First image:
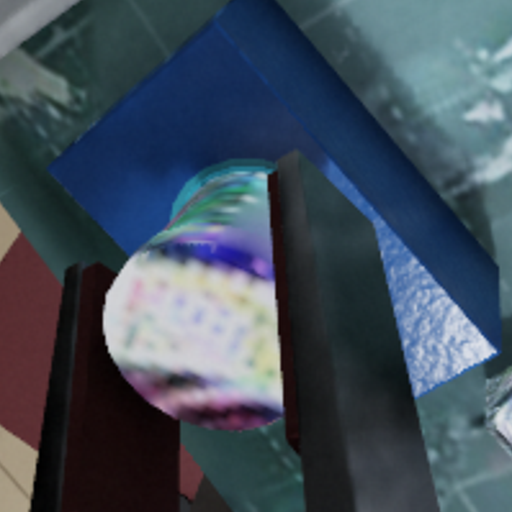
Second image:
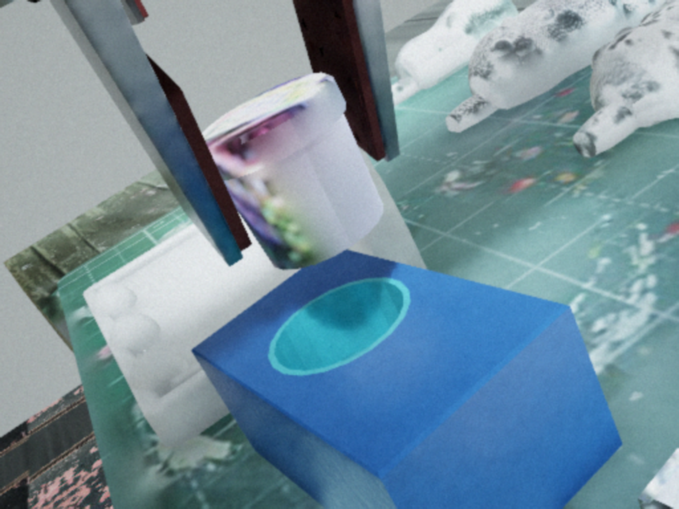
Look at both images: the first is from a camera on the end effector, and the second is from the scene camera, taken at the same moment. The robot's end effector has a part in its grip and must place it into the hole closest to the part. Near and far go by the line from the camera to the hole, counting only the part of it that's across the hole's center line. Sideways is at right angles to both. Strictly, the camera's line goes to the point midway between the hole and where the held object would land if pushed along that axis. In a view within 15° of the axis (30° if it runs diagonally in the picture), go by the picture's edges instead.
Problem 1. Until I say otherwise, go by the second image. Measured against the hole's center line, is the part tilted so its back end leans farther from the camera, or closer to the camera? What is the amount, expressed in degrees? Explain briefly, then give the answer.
If it were straight, the part would be seen about 69° from end-on
It's seen about 68° from end-on
Its back end leans 69 - 68 = 1° closer to the camera, so its leading end points farther from the camera
So: Closer, 1°

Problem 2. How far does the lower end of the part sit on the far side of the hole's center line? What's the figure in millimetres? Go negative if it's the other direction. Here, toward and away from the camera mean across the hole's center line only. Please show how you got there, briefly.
The second image: leading end at (326, 232), hole at (338, 323)
The first image: leading end at (256, 244), hole at (254, 240)
Let g be the gap along the axis, d the offset away from the second image's camera, and s the offset to the right in the second image
s ≈ 7.1 mm
In the second image it looks 19.0 mm out along the axis: 0.89 g + 0.46 d - 0.01 s = 19.0
In the first image it looks 0.5 mm out along the axis: 0.51 g - 0.64 d - 0.57 s = 0.5
Solving: g = 17.8 mm, d = 7.1 mm
So: 7.1

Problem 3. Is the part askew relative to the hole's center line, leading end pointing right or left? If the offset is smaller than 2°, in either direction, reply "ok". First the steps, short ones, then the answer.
Leading end at (326, 232)
30 mm back along its center line: (262, 113)
If it were straight, that would be at (264, 112)
The difference has a component of 2.9 px left
At about 4.83 px/mm, that's 2.9 / 4.83 = 0.6 mm
Its back end leans asin(0.6 / 30) = 1° that way, so its leading end points right
So: ok
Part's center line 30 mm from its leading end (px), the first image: (209, 342)
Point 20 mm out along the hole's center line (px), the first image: (230, 292)
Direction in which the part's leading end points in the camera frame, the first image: [0.23, -0.47, 0.85]
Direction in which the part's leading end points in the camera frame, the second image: [0.43, 0.81, 0.40]
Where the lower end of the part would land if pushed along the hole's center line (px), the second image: (359, 296)
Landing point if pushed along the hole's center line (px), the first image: (276, 200)

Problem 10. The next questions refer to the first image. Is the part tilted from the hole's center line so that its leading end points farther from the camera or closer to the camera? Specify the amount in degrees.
Closer, 1°
